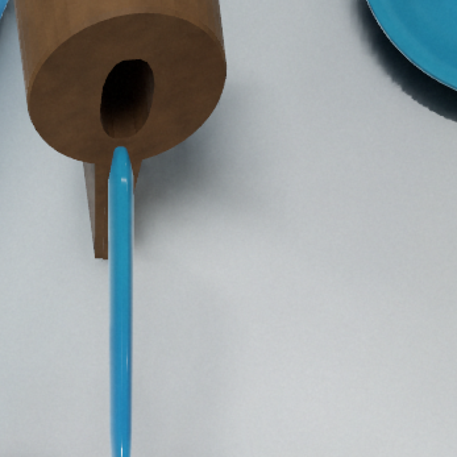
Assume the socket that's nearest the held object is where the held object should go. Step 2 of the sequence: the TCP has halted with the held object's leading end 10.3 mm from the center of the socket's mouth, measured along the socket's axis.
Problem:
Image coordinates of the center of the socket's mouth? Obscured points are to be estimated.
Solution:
(126,102)
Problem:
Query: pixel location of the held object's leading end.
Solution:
(120,151)
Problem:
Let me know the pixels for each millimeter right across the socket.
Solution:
6.2
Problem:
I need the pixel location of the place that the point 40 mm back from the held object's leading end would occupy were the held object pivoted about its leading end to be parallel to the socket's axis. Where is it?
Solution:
(152,406)
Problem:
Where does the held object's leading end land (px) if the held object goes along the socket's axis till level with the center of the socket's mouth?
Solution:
(112,84)
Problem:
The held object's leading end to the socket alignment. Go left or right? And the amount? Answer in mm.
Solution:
right, 2 mm
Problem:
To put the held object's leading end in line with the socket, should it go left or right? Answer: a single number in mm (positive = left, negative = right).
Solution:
-2
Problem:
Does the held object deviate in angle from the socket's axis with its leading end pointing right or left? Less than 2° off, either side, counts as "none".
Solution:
right
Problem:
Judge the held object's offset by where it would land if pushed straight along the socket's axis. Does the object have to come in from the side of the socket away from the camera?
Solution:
No
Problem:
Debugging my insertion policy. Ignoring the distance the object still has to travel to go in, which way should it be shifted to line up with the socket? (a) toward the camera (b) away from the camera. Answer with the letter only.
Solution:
b
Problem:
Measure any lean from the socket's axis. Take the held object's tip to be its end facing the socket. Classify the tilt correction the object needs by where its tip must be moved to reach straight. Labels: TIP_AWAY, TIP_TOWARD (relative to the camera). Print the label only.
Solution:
TIP_AWAY
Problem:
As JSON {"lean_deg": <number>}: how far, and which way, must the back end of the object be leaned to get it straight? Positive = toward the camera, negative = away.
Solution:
{"lean_deg": 9.4}
